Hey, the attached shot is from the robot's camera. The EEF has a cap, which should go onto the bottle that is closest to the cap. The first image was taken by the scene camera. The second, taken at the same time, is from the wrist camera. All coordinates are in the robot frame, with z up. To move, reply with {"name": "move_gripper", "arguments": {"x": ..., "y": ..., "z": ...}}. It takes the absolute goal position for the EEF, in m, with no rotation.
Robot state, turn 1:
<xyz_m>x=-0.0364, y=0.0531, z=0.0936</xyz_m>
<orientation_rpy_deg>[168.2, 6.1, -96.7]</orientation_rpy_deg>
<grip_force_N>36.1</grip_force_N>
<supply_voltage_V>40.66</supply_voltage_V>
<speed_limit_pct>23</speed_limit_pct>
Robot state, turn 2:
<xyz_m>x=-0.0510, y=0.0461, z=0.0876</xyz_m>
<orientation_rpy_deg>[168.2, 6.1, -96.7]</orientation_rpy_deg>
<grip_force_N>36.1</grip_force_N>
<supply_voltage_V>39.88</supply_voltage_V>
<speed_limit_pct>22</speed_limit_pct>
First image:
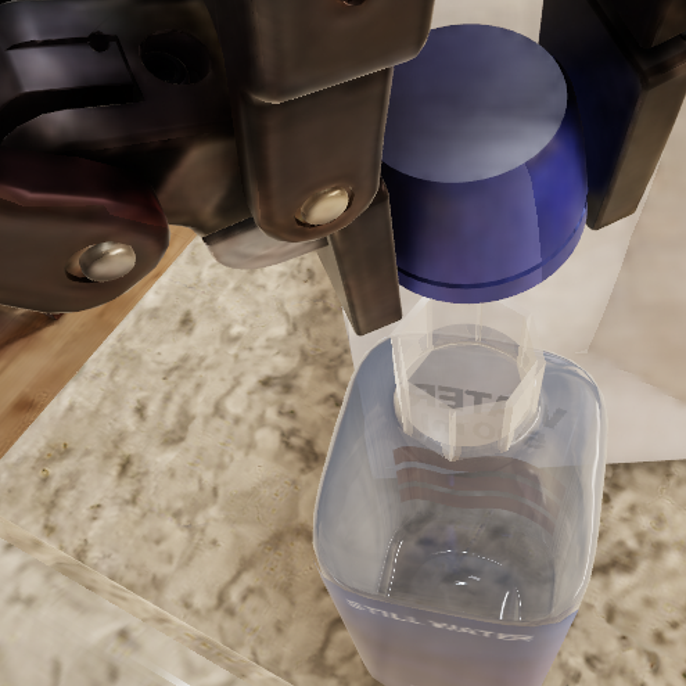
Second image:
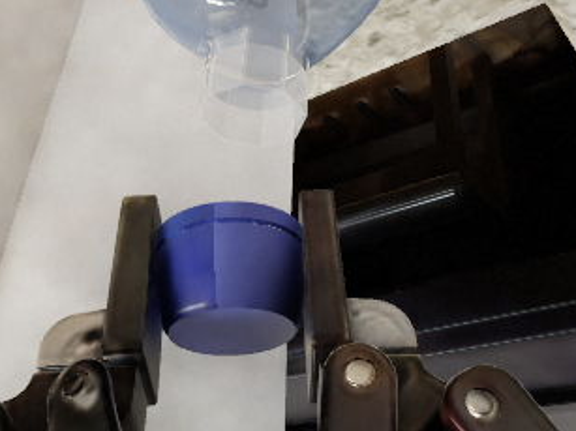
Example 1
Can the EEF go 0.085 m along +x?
{"name": "move_gripper", "arguments": {"x": 0.0340, "y": 0.0461, "z": 0.0876}}
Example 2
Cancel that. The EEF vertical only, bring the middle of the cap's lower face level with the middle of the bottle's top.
{"name": "move_gripper", "arguments": {"x": -0.0510, "y": 0.0461, "z": 0.0587}}
